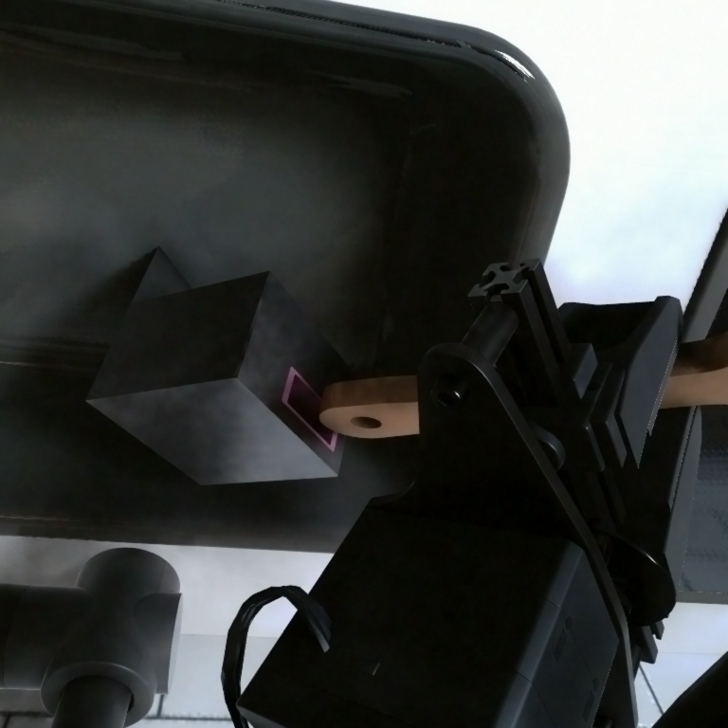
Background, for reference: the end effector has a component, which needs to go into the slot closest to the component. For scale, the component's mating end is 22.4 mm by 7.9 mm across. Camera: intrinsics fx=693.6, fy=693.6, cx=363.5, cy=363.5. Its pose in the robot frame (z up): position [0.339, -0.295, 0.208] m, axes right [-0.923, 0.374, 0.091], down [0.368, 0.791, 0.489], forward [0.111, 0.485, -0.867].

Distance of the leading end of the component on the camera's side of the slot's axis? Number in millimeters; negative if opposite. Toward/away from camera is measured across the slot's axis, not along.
-4.9
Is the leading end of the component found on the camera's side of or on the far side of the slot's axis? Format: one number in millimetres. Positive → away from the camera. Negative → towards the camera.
+4.9
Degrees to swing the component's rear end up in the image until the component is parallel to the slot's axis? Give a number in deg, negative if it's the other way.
0.0
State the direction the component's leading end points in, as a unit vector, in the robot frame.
[0.88, 0.04, -0.47]
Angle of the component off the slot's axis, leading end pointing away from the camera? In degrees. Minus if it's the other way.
+3.8
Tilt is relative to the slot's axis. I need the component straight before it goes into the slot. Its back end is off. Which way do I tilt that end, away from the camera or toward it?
Away from the camera.
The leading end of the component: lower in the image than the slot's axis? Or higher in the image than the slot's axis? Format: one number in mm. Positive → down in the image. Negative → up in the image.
+1.5
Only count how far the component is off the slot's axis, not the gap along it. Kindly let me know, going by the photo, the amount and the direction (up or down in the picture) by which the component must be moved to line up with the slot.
Up, 1.5 mm
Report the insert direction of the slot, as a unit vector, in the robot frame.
[0.91, 0.00, -0.42]
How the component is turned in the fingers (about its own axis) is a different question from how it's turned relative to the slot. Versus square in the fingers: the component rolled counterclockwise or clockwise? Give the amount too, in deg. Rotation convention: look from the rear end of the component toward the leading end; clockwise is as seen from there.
Counterclockwise, 25.5 degrees
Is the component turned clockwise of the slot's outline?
No.
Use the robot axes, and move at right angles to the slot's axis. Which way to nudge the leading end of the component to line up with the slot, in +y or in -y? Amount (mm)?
-y, 4.2 mm
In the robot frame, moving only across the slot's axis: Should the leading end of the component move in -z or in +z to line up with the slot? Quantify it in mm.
+z, 2.7 mm
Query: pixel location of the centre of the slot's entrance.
[313, 410]
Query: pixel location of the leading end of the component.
[327, 414]
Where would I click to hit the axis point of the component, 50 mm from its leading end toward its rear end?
[491, 396]
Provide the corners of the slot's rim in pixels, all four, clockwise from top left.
[295, 373], [336, 418], [330, 445], [287, 402]
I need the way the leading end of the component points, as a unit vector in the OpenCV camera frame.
[-0.84, 0.13, 0.52]
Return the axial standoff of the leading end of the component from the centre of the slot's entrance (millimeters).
1.7 mm
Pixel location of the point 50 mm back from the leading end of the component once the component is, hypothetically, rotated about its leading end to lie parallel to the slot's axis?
[495, 395]
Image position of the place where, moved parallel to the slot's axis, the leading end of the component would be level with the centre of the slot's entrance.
[322, 414]
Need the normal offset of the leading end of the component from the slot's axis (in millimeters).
5.1 mm
